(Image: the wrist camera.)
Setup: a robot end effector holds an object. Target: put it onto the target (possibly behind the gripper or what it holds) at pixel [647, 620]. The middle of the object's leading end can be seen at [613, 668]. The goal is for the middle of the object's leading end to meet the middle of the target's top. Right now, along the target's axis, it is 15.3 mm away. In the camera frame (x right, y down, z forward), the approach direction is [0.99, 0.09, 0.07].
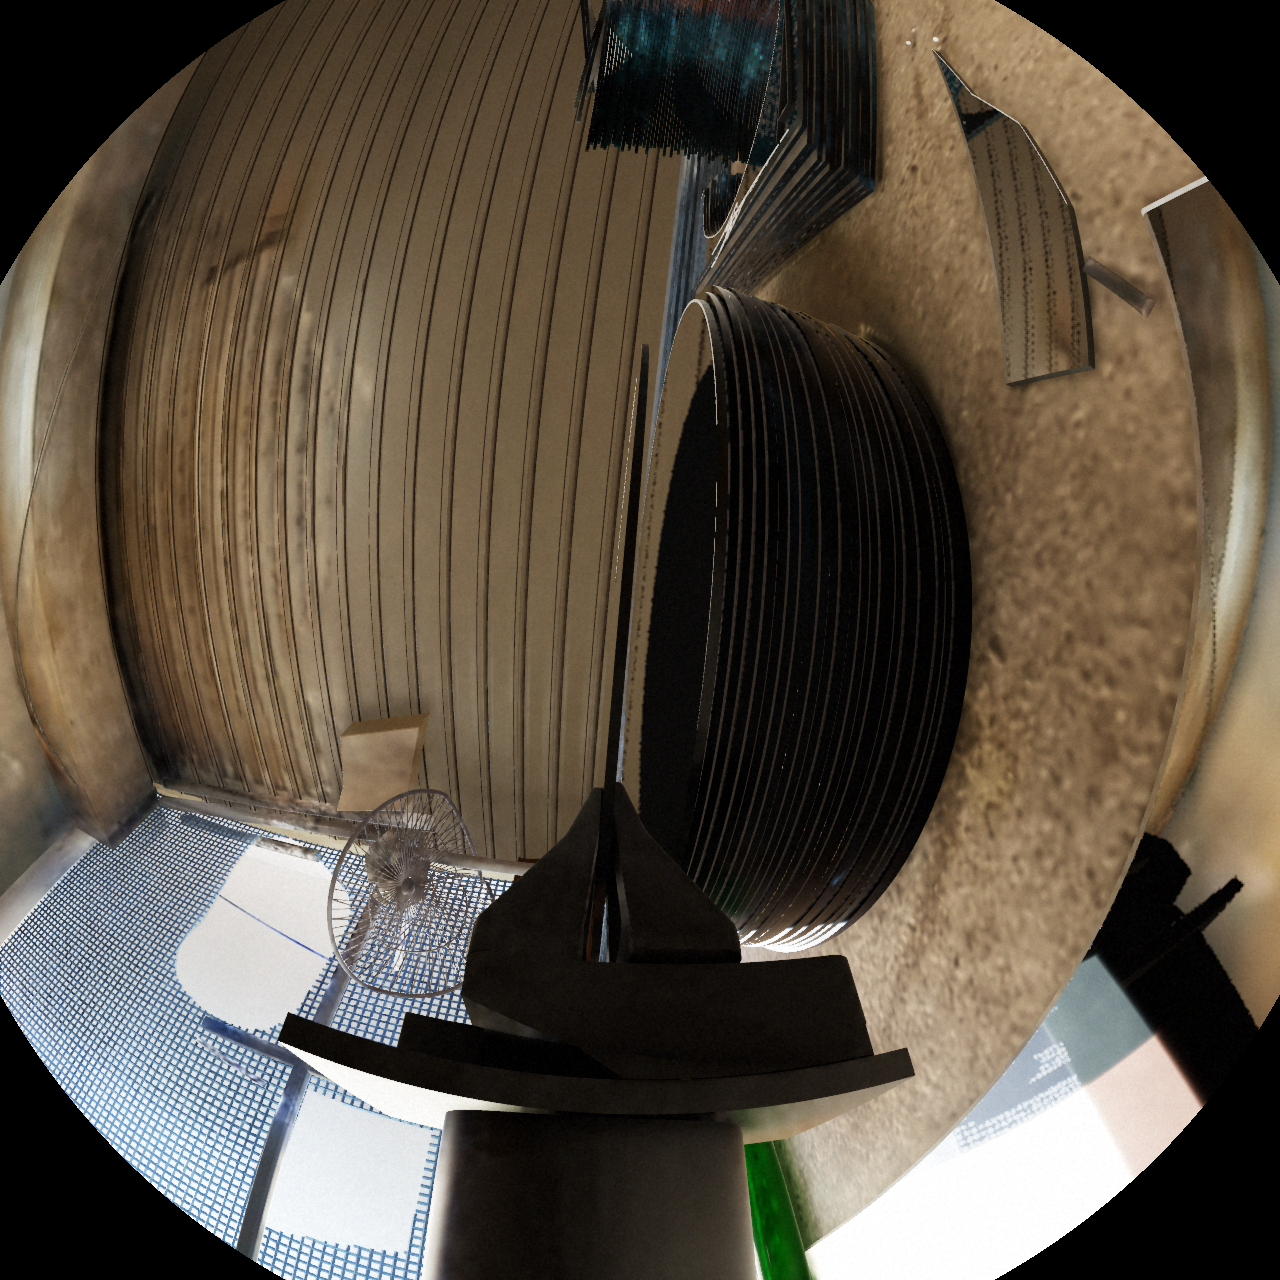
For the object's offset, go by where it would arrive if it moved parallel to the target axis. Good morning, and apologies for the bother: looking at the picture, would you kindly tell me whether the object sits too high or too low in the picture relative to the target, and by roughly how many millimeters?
Too low, by 25.6 mm

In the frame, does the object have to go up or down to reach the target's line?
It has to go up in the frame.

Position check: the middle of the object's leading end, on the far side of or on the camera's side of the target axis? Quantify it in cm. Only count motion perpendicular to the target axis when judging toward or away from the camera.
Unclear from this view: probably between 0.70 cm to the camera's side and 1.50 cm to the far side. I'd look again from closer, or from another side.

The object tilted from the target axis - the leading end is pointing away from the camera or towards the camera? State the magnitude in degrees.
0.4° towards

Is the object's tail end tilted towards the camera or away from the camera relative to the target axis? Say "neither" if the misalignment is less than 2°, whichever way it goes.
neither
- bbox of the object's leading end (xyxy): [592, 345, 649, 990]
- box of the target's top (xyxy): [621, 299, 717, 944]
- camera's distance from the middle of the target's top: 25.9 cm
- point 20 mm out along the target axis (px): [608, 617]
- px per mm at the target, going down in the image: 1.9
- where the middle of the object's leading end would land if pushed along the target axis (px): [643, 670]
